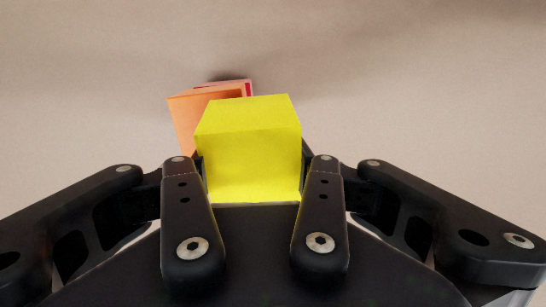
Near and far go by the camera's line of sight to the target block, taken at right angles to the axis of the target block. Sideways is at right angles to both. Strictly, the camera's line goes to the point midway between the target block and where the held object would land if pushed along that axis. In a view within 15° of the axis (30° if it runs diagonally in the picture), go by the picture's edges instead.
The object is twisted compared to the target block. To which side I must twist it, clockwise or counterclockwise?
Counterclockwise
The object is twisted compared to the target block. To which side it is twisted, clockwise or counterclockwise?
Clockwise
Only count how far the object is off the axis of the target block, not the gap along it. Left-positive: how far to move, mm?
27 mm
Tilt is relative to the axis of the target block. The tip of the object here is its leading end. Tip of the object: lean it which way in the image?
Right
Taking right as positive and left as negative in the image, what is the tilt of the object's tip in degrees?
-4°
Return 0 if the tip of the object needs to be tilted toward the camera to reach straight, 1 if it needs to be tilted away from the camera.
1
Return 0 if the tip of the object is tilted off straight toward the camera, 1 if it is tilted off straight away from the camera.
0
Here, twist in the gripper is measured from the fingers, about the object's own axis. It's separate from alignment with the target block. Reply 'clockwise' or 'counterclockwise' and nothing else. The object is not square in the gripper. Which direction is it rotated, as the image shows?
counterclockwise
